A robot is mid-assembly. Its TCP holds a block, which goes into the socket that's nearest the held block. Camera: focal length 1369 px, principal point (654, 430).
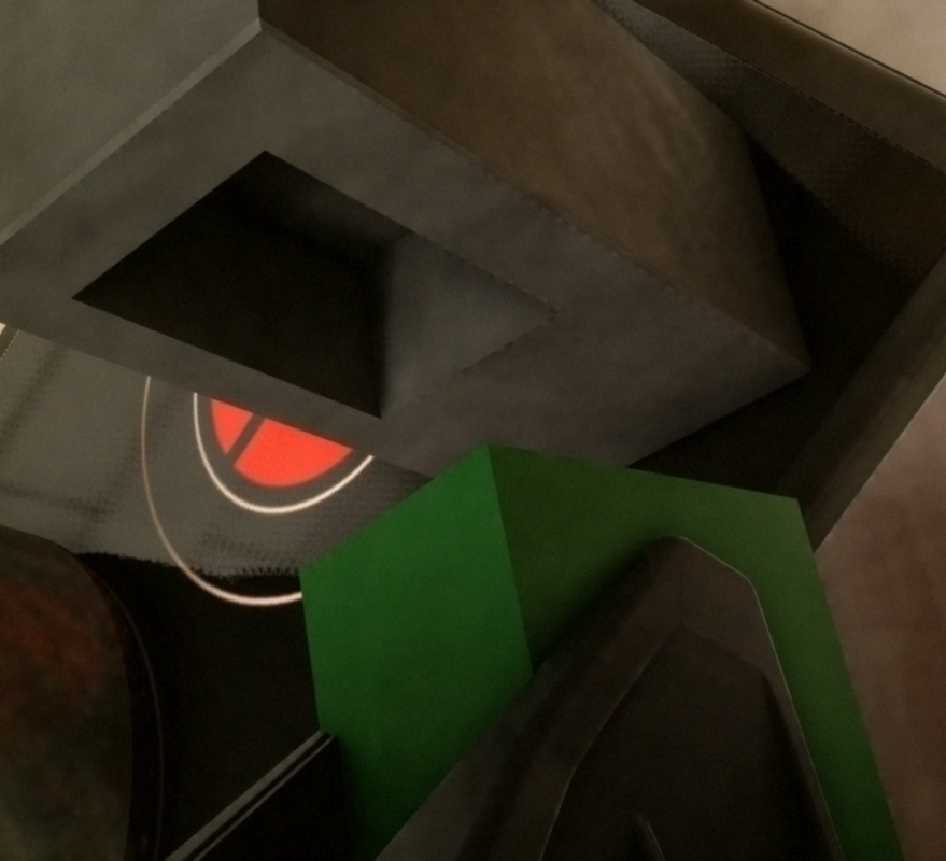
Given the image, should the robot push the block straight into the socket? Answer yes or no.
No. Swing the block's rear end 2° left and 3° toward the camera, pivoting on its leading end. Turn it 9° clockwise, as seen from its rear end. Shift the block 18.4 mm left and 1.7 mm away from the camera. Then push it straight in.
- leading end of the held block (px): (560, 534)
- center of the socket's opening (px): (332, 305)
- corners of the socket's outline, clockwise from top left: (70, 298), (264, 150), (560, 311), (381, 418)
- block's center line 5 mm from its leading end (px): (571, 585)
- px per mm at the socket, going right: 10.2
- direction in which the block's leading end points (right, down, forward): [-0.23, -0.89, 0.40]
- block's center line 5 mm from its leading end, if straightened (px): (569, 584)
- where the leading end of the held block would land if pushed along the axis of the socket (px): (513, 273)
